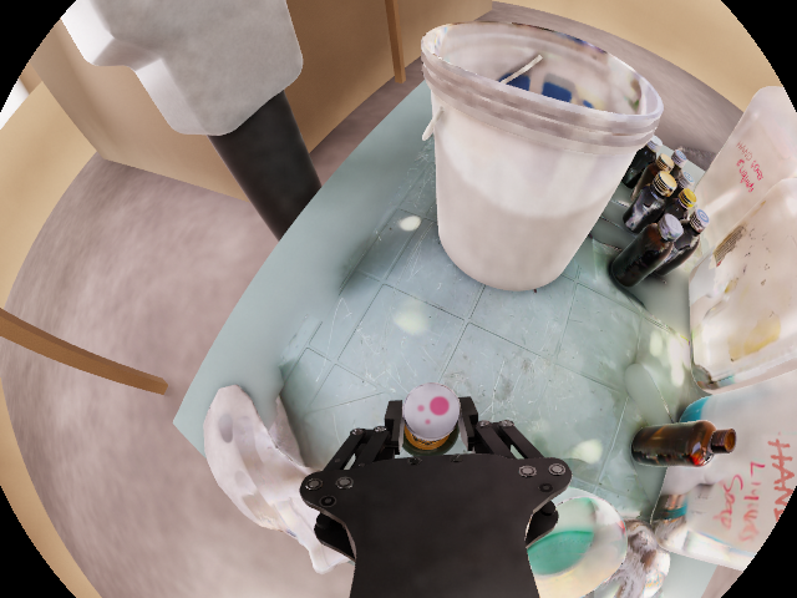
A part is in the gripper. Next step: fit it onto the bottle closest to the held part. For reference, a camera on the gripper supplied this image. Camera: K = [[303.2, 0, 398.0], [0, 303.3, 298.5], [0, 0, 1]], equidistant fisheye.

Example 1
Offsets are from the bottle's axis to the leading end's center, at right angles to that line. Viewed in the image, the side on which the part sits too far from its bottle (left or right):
Right
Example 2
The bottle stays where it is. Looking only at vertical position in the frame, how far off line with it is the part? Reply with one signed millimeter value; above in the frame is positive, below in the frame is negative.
+7.5 mm
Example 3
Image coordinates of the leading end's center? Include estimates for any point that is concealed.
(430, 414)
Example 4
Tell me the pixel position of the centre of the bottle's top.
(427, 427)
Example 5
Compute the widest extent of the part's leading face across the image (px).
54
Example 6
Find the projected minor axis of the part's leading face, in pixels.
52
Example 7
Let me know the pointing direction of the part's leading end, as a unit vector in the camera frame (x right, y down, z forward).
[0.07, 0.47, 0.88]
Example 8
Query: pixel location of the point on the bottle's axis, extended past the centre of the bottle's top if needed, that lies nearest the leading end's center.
(427, 428)
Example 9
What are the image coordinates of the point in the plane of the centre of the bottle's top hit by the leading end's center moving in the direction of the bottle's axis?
(430, 416)
